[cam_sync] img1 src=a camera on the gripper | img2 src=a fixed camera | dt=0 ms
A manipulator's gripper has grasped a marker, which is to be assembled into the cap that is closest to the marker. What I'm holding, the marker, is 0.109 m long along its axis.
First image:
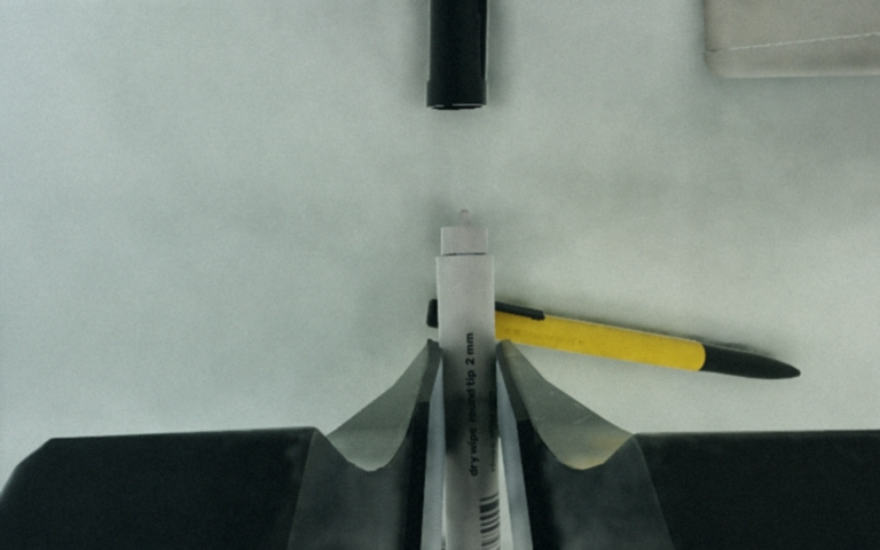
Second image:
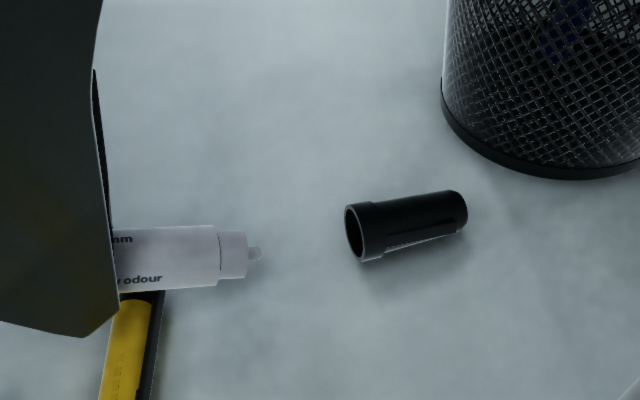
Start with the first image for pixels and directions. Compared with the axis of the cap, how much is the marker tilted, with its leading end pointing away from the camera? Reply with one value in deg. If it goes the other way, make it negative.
14

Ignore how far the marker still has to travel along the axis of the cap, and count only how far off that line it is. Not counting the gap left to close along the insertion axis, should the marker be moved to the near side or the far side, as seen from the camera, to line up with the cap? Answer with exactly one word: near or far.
far

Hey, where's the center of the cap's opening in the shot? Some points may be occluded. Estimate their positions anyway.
[456, 107]

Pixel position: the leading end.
[464, 208]

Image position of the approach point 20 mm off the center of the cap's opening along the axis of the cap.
[458, 183]

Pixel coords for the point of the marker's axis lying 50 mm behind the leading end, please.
[469, 390]

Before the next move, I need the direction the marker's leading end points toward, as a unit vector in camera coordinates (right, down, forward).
[-0.03, -1.00, 0.01]

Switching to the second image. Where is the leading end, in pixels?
[261, 252]

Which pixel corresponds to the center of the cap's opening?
[353, 233]

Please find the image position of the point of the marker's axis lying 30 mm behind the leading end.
[145, 260]

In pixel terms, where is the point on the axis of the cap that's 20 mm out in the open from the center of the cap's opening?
[285, 249]

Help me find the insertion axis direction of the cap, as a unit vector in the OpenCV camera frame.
[0.95, -0.20, 0.23]

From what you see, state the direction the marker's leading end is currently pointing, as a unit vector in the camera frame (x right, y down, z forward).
[0.92, -0.02, 0.40]

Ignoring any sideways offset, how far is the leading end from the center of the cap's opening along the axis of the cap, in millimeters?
27 mm

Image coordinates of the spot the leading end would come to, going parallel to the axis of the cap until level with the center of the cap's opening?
[356, 231]

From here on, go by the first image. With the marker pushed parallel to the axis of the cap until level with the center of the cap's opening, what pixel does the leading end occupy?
[462, 106]
